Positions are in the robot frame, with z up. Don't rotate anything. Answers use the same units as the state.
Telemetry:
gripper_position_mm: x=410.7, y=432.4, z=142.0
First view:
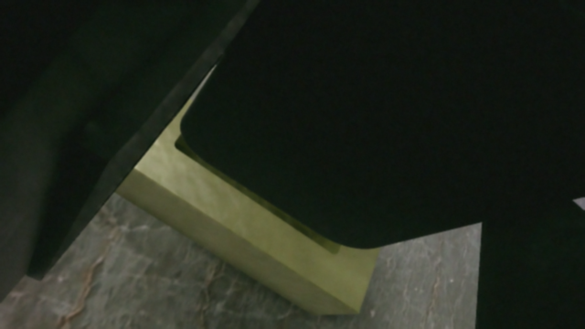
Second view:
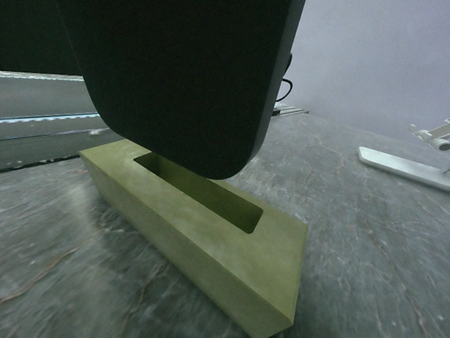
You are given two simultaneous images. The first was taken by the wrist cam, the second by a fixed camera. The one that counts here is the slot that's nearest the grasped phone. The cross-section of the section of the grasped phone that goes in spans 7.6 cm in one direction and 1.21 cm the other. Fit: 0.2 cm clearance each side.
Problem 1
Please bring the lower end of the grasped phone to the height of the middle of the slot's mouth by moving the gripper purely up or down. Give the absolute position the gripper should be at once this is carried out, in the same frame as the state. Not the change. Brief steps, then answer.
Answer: Now at x=410.7, y=432.4, z=142.0
Move by x=0.0, y=0.0, z=-21.5
x: 410.7 + 0.0 = 410.7
y: 432.4 + 0.0 = 432.4
z: 142.0 - 21.5 = 120.5
Answer: x=410.7, y=432.4, z=120.5
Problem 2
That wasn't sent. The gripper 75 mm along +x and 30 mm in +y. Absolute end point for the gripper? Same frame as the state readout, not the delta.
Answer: x=485.7, y=462.4, z=142.0
